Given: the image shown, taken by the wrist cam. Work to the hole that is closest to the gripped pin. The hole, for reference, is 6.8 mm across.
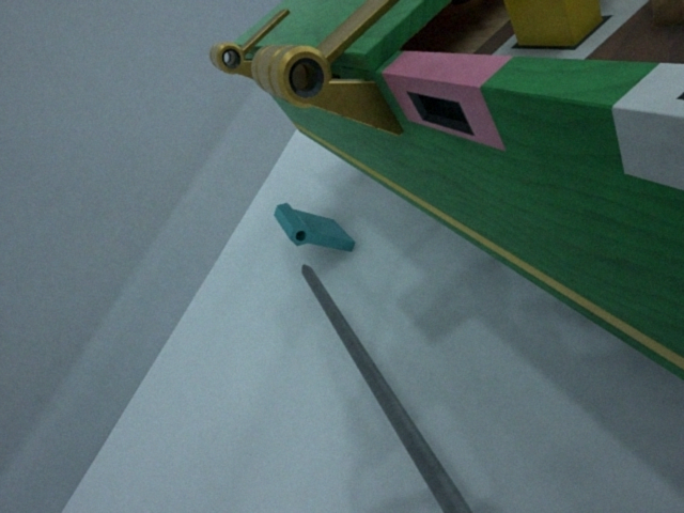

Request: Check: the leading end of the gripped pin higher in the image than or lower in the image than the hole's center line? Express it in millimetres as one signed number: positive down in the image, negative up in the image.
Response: 1.1
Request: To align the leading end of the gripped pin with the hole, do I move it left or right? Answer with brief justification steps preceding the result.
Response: Leading end at (303, 266), hole at (301, 235)
Gap along the axis ≈ 33.9 mm
Pushed straight in, it lands at (287, 239)
Its miss has a component of 14.3 px left
Scale that way ≈ 1.63 px/mm
Offset = 14.3 / 1.63 = 8.8 mm
Answer: right
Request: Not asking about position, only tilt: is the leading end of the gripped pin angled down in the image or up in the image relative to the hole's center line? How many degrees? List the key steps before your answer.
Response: Leading end at (303, 266)
50 mm back along its center line: (334, 315)
If it were straight, that would be at (338, 320)
The difference has a component of 6.0 px up in the image
At about 1.89 px/mm, that's 6.0 / 1.89 = 3.2 mm
Its rear end leans asin(3.2 / 50) = 4° that way, so its leading end points down in the image
Answer: down, 4°
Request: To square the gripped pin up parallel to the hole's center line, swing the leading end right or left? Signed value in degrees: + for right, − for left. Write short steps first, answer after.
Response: Leading end at (303, 266)
50 mm back along its center line: (334, 315)
If it were straight, that would be at (338, 320)
The difference has a component of 4.1 px left
At about 2.26 px/mm, that's 4.1 / 2.26 = 1.8 mm
Its rear end leans asin(1.8 / 50) = 2° that way, so its leading end points right
Answer: -2
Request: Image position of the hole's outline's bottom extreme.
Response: (301, 241)
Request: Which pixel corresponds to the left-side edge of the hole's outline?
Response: (295, 236)
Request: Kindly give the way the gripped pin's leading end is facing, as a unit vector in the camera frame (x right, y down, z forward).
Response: [-0.34, -0.39, 0.85]
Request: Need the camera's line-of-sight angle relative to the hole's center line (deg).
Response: 30°
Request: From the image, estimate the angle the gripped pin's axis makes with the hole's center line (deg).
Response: 4°
